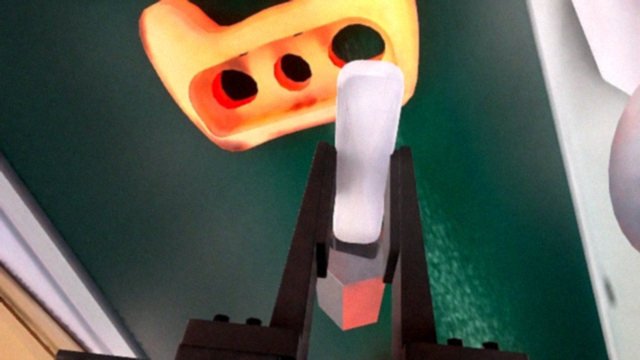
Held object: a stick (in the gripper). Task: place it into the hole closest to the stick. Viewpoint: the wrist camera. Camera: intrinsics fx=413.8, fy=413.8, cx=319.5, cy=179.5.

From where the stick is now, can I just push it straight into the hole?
Not yet. Tilt the stick's rear end 7° towards the camera, pivoting on its leading end. Turn it 11° clockwise, as seen from its rear end. Shift the stick 2.6 mm towards the camera. Then guide it straight in.
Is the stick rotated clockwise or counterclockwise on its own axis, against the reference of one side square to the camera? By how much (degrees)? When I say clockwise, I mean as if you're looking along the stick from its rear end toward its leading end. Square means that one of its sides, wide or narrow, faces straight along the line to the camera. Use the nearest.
counterclockwise, 2°
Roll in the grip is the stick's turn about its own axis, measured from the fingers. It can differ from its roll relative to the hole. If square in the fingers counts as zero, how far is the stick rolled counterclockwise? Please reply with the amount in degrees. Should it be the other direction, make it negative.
+1
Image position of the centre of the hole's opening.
(354, 246)
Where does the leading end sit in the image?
(355, 238)
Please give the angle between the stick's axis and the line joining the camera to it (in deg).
35°
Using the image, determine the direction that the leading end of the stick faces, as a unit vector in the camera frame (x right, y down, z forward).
[0.01, 0.69, 0.73]
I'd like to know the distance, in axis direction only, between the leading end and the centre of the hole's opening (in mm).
2.4 mm
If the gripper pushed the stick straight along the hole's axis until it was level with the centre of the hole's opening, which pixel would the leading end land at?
(355, 241)
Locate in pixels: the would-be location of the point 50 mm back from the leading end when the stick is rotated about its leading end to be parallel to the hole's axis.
(359, 170)
